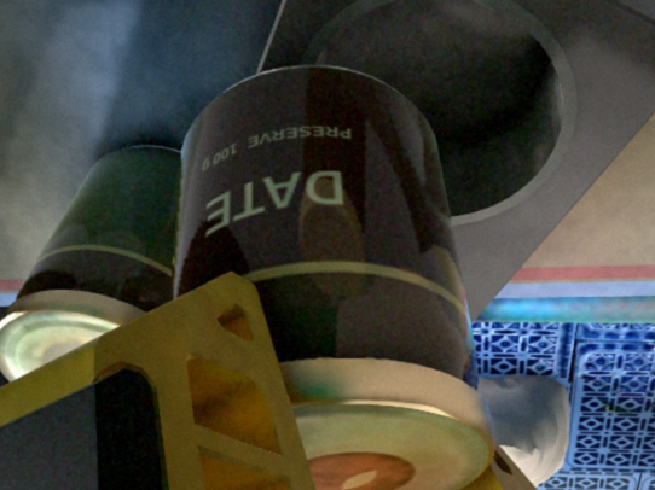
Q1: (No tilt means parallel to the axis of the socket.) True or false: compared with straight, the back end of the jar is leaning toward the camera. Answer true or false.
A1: false
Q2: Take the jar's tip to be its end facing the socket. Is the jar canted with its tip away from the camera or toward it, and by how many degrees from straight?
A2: Tip toward the camera, 8°
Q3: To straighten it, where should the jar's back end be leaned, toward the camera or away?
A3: It should be leaned toward the camera.
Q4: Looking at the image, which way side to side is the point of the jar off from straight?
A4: Left
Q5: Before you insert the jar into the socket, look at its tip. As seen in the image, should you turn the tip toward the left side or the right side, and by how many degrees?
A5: The right side, 12 degrees
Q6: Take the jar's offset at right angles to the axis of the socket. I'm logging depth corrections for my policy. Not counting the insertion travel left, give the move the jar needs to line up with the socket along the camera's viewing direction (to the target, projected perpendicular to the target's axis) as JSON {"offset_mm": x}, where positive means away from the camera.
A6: {"offset_mm": -5.0}
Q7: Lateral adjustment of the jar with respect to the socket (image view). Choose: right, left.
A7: Right
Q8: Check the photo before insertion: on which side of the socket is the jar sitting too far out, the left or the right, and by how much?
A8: The left, 21.9 mm
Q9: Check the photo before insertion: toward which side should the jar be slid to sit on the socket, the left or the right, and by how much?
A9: The right, 21.9 mm
